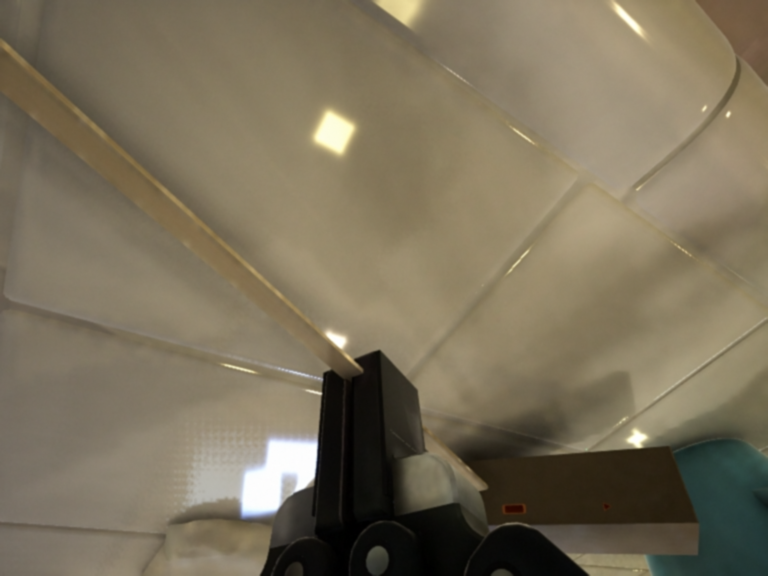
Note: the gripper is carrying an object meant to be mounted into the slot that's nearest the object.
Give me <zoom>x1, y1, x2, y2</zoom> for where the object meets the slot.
<zoom>440, 420, 550, 530</zoom>
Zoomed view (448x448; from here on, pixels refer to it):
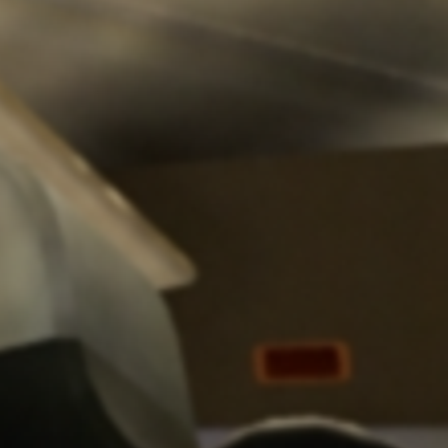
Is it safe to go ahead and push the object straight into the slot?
No. Tilt the object's back end 3 degrees right and 3 degrees up in the image, pivoting on its leading end. Twist it 8 degrees clockwise, as seen from its back end. Move the object 0.0081 m right and 0.0051 m down in the image. Then guide it straight in.
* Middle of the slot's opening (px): (301, 362)
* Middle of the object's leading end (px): (169, 279)
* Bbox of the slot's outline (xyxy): [262, 346, 341, 378]
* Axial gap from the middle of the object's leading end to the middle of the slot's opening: 0.0096 m
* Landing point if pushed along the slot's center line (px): (201, 317)
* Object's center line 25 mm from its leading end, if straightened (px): (74, 164)
